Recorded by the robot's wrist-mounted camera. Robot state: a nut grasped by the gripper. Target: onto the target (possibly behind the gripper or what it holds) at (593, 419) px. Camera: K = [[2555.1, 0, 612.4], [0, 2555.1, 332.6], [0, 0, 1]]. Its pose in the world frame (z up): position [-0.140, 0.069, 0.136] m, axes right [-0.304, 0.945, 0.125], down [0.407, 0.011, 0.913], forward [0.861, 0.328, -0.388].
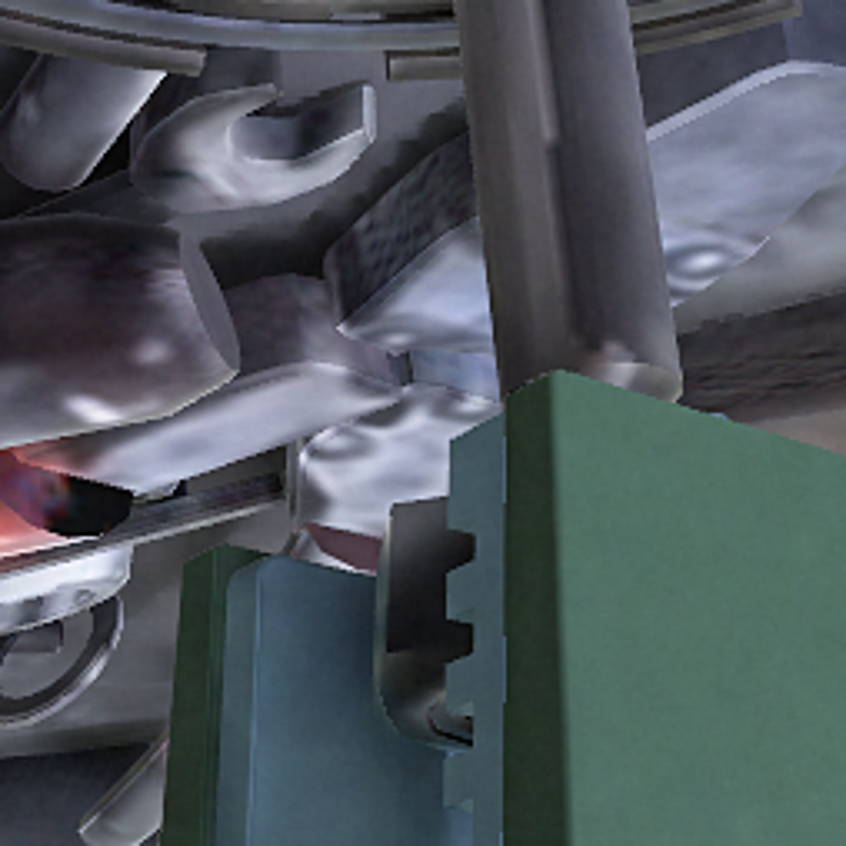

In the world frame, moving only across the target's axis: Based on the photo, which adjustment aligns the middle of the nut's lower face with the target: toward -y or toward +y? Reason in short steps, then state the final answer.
Move to the right ≈ 2.4 mm, along [-0.33, 0.94, 0.00]
Move further from the camera ≈ 1.6 mm, along [0.94, 0.33, 0.00]
y: 2.4 × 0.94 + 1.6 × 0.33 = 2.8 mm
So: +y
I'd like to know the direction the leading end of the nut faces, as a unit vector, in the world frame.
[-0.01, 0.12, -0.99]
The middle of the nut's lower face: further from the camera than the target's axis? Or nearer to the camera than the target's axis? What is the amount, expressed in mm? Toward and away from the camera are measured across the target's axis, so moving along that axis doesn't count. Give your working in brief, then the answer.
Leading end at (559, 548), target at (593, 419)
Gap along the axis ≈ 6.9 mm
Pushed straight on, it lands at (543, 414)
Its miss has a component of 12.0 px nearer to the camera
Scale that way ≈ 7.33 px/mm
Offset = 12.0 / 7.33 = 1.6 mm
So: 1.6 mm nearer
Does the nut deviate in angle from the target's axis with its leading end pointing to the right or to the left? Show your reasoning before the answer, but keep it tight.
Leading end at (559, 548)
10 mm back along its center line: (558, 753)
If it were straight, that would be at (584, 752)
The difference has a component of 26.0 px to the left
At about 21.65 px/mm, that's 26.0 / 21.65 = 1.2 mm
Its back end leans asin(1.2 / 10) = 7° that way, so its leading end points to the right
So: right
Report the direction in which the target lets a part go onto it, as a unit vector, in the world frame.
[0.00, 0.00, -1.00]
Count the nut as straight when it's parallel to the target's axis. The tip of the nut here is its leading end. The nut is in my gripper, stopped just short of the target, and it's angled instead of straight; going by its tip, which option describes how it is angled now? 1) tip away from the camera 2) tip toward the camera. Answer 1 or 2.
1
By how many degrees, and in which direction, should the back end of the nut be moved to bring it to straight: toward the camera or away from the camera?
2°, away from the camera
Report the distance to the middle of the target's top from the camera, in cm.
12.6 cm
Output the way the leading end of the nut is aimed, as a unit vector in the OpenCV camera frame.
[0.00, -0.91, 0.42]
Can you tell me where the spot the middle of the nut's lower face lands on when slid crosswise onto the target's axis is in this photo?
(611, 552)
